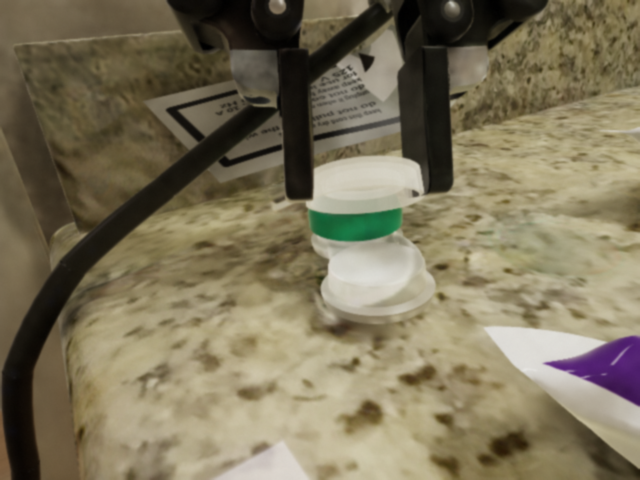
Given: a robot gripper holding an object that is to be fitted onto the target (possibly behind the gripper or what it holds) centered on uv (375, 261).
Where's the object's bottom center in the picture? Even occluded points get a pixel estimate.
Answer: [364, 202]
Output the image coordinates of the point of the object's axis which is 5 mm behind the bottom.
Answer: [363, 184]
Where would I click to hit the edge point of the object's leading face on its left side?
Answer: [306, 206]
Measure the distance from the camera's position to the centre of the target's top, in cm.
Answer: 12.5 cm
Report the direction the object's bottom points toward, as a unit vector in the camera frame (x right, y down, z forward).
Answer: [0.06, 0.99, -0.16]
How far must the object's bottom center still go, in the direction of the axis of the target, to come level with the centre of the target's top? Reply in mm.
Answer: 16.5 mm
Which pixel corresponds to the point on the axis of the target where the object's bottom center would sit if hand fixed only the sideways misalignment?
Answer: [373, 206]
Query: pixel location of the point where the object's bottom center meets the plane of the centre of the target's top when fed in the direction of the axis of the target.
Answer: [367, 255]
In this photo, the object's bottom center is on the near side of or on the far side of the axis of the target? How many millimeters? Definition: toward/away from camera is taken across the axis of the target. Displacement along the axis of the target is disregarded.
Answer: far side, 3.4 mm
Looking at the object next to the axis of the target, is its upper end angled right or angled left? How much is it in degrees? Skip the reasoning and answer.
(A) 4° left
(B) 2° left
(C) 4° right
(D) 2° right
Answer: B
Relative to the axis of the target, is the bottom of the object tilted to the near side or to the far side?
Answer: near side
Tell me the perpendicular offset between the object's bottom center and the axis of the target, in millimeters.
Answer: 4.1 mm
